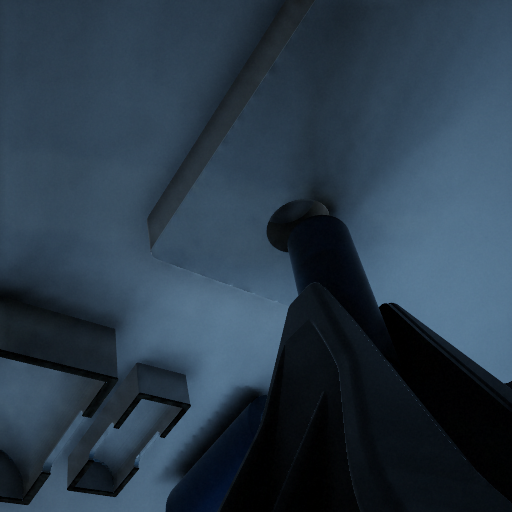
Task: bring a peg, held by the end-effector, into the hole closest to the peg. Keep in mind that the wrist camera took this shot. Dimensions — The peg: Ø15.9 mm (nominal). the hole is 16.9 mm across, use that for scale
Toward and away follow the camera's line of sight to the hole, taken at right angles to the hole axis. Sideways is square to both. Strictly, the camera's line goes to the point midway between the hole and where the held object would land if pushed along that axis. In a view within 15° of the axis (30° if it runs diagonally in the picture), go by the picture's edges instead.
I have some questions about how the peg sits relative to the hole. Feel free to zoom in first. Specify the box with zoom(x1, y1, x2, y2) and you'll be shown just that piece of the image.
zoom(220, 180, 400, 360)
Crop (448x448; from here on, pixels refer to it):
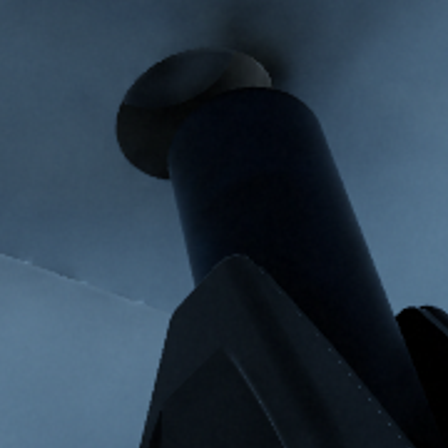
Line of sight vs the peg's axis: 34.6 degrees
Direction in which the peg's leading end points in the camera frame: [-0.08, -0.56, 0.82]
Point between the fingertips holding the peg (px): (299, 306)
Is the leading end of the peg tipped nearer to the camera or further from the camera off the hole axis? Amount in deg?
Further, 7.6 degrees
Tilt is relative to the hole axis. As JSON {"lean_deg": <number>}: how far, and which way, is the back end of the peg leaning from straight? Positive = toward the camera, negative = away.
{"lean_deg": 7.6}
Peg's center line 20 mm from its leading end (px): (282, 273)
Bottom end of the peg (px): (245, 152)
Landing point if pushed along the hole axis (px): (223, 105)
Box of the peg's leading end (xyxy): [167, 84, 323, 216]
